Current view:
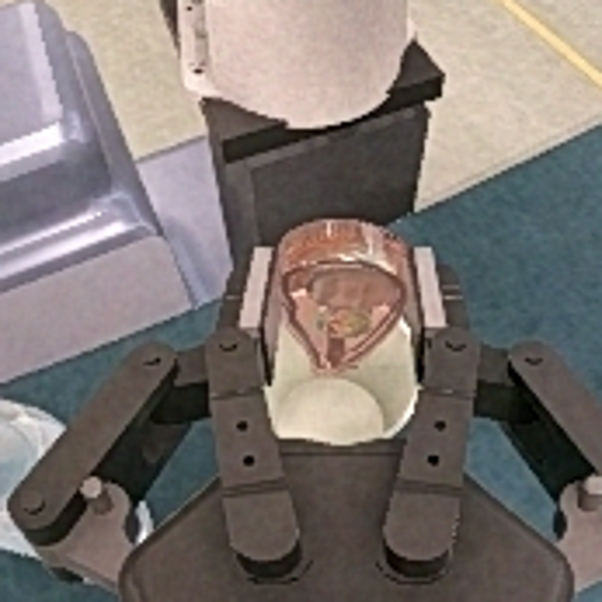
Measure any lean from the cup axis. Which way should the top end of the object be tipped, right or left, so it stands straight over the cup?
It should be tipped left.

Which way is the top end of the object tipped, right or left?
It's tipped right.

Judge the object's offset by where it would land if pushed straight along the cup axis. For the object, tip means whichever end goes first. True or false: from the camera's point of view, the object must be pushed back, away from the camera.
True

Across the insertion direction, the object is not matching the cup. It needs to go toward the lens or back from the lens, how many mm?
Back from the lens, 5.3 mm.

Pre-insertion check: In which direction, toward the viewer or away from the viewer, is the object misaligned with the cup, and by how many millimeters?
Toward the viewer, 5.3 mm
